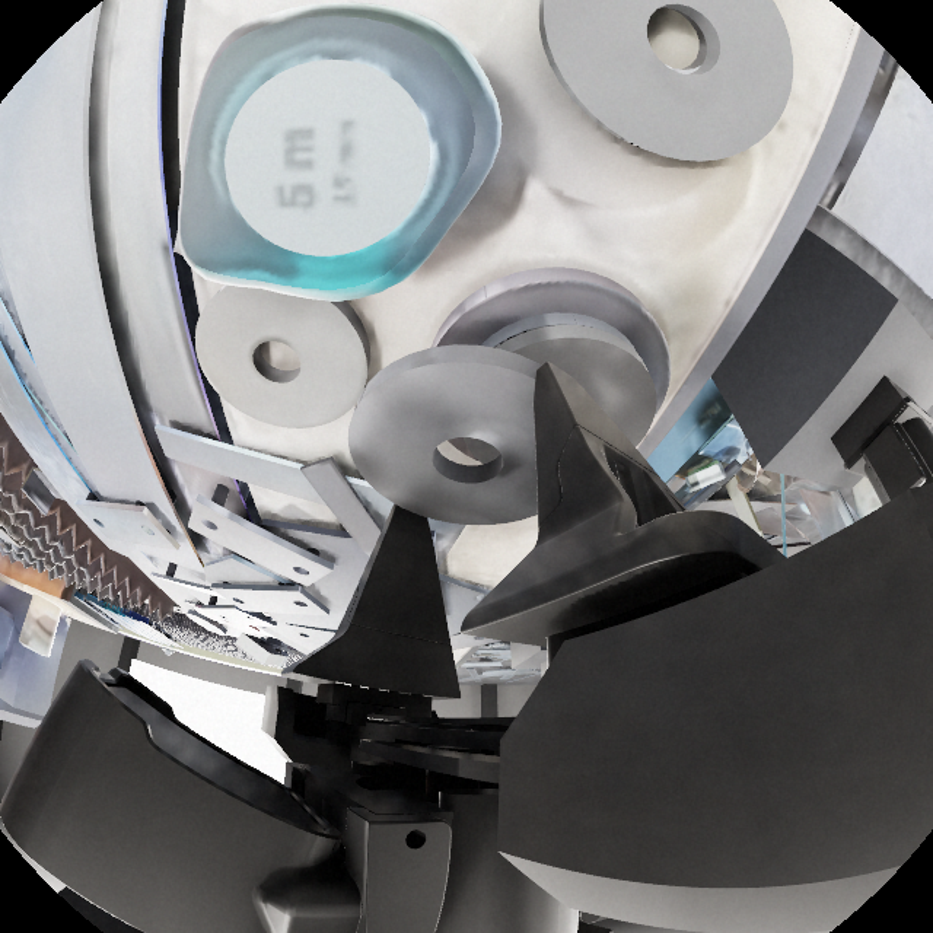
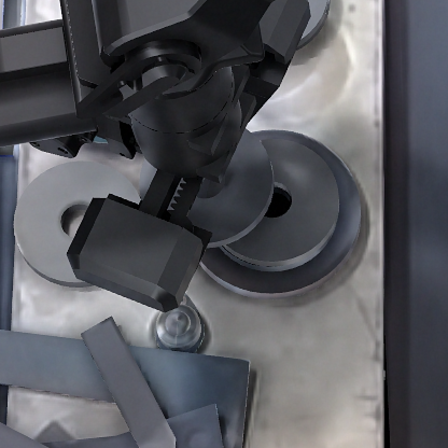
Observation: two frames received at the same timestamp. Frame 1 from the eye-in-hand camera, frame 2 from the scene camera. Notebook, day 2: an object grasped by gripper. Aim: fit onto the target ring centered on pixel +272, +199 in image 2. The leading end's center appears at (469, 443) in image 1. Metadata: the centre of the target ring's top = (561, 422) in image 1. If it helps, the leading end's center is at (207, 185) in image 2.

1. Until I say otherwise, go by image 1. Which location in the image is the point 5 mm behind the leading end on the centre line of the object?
(468, 455)
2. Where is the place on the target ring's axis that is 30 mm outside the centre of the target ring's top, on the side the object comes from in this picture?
(575, 488)
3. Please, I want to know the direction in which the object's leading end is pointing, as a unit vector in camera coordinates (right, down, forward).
[0.08, -0.77, 0.63]
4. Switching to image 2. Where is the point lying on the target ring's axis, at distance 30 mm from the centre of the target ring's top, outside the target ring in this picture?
(269, 178)
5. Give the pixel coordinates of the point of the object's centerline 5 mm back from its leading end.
(206, 181)
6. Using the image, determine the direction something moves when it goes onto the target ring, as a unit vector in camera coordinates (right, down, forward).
[0.02, 0.37, 0.93]
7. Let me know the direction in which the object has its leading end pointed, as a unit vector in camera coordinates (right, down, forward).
[0.11, 0.35, 0.93]
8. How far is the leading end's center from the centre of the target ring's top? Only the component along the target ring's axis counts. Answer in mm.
18 mm
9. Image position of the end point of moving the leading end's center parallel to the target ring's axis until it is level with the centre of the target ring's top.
(209, 197)
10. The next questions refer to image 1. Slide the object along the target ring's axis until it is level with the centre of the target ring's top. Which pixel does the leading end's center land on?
(468, 404)
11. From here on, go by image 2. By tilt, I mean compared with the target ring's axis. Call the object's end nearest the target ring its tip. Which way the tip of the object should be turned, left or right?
It should be turned to the left.
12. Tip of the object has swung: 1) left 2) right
2
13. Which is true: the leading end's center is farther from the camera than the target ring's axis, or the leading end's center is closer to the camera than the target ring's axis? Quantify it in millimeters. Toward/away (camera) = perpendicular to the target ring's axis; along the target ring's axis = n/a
farther, 7 mm
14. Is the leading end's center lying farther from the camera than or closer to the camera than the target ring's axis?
farther
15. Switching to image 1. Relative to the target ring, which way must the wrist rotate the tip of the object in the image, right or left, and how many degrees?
Left, 4.8 degrees
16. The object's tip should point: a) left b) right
a
